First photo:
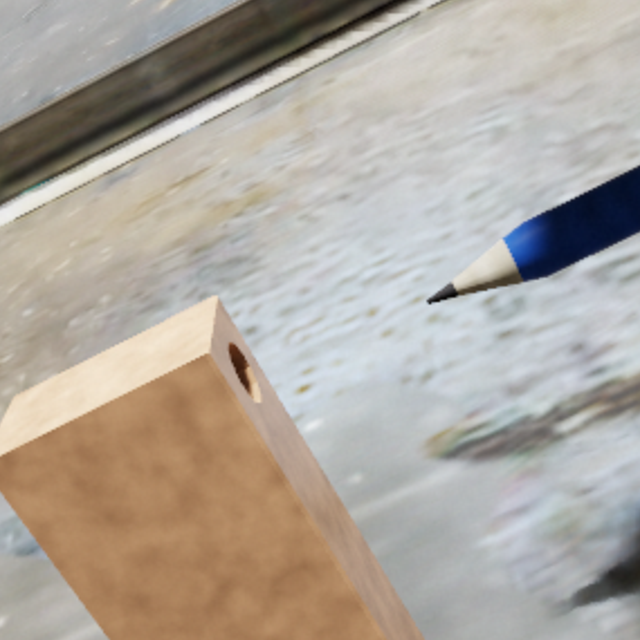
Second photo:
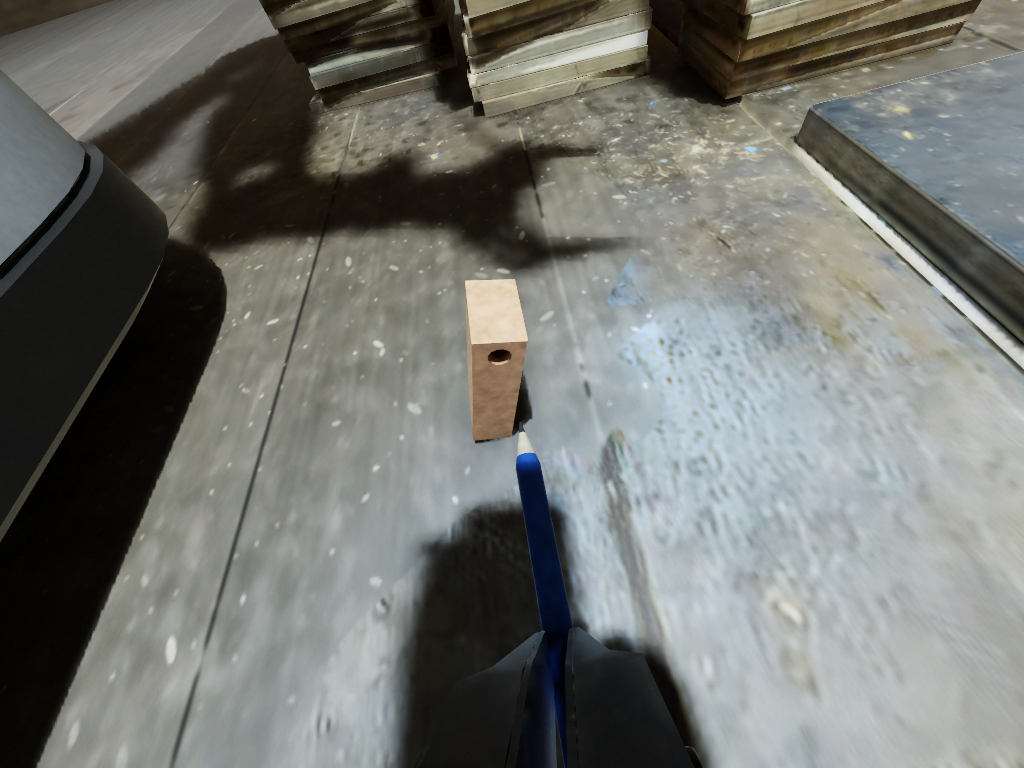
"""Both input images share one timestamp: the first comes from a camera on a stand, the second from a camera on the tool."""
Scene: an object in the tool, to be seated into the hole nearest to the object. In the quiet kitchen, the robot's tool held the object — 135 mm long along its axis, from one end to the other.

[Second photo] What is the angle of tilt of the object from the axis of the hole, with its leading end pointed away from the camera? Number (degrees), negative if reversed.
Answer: -1
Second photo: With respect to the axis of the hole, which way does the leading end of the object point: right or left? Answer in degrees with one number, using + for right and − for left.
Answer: -1
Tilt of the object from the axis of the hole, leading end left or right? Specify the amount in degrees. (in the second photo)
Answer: 1° left
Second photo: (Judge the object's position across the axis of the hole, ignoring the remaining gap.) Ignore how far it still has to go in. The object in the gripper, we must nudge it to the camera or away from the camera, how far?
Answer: To the camera, 5 mm.
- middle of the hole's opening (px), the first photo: (244, 372)
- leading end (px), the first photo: (427, 302)
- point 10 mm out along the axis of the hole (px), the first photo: (315, 337)
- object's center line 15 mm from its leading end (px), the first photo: (534, 250)
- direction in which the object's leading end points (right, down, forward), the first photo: [-0.89, 0.44, 0.12]
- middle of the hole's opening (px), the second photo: (499, 357)
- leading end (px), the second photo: (520, 422)
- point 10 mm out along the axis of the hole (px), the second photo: (503, 380)
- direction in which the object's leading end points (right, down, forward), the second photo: [-0.15, -0.82, 0.55]
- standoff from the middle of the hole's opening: 24 mm
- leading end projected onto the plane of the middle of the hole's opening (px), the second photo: (510, 363)
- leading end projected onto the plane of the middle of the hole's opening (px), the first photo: (260, 384)
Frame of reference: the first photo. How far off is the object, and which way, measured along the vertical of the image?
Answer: 2 mm toward the bottom
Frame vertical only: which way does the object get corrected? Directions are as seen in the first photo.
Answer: Toward the top
